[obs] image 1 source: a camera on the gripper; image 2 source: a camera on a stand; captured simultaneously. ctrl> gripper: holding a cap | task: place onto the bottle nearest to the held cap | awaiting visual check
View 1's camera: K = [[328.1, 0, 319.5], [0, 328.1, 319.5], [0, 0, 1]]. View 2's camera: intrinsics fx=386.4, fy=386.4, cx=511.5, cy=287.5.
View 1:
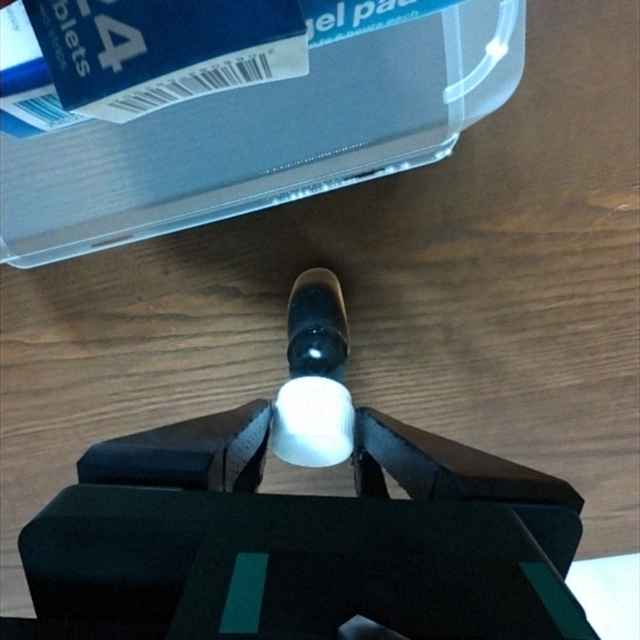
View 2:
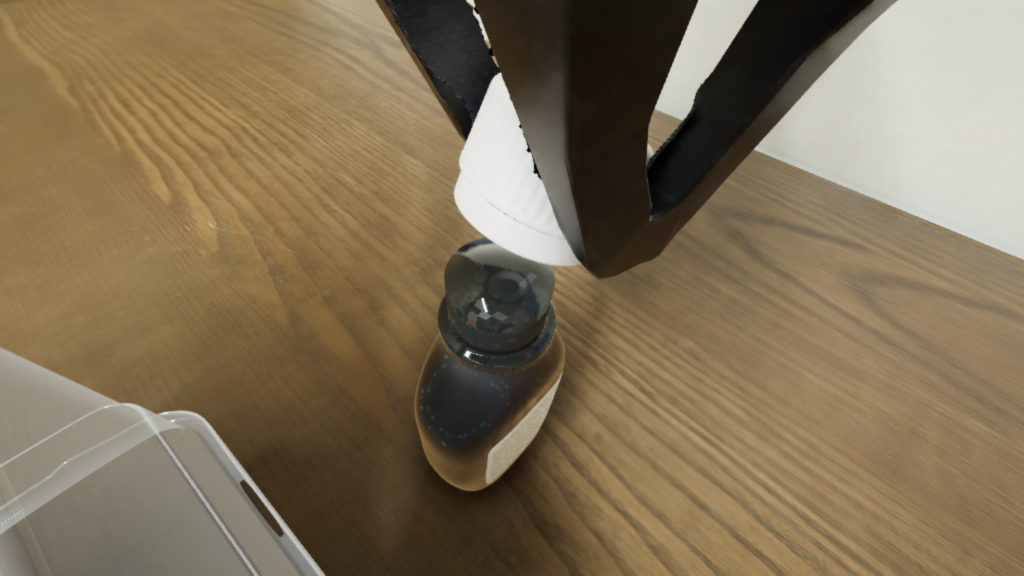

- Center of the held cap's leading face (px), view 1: (314, 398)
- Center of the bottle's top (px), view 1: (316, 370)
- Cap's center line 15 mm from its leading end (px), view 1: (312, 433)
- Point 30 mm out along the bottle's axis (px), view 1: (314, 412)
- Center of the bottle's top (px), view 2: (500, 275)
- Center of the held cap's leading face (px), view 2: (525, 218)
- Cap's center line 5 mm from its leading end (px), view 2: (536, 196)
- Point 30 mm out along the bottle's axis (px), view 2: (508, 150)
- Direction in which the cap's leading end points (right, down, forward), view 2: [-0.39, 0.73, 0.57]
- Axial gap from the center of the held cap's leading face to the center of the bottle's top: 1.40 cm
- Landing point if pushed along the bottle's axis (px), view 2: (519, 267)
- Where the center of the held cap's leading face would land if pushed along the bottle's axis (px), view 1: (315, 380)
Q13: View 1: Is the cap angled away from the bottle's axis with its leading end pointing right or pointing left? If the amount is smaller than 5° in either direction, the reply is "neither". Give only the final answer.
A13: neither
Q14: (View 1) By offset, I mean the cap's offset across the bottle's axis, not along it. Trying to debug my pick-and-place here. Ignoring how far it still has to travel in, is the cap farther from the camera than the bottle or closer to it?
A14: Farther
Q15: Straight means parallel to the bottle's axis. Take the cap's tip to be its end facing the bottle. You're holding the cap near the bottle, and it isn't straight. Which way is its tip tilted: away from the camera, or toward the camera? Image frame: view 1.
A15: toward
